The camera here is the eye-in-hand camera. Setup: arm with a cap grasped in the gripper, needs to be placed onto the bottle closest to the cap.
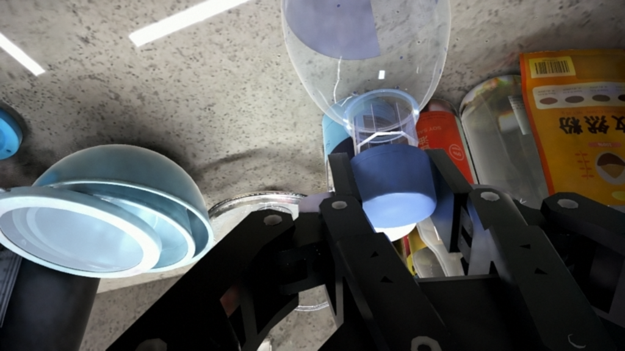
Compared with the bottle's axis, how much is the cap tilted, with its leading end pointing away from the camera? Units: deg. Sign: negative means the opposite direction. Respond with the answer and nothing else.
-5
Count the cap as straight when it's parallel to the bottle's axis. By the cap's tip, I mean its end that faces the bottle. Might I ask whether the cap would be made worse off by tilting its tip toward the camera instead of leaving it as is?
Yes
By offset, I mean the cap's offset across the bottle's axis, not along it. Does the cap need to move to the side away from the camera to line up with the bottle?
Yes
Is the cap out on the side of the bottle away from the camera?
No
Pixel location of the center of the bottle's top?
(386, 151)
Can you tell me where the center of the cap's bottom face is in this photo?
(387, 166)
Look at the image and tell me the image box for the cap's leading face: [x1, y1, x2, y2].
[346, 143, 428, 186]
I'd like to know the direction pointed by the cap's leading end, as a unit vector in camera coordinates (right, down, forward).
[-0.05, -0.86, 0.51]
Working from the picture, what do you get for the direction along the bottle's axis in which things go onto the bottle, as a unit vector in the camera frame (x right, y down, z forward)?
[-0.04, -0.82, 0.58]
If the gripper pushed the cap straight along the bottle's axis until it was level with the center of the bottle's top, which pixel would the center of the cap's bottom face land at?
(384, 148)
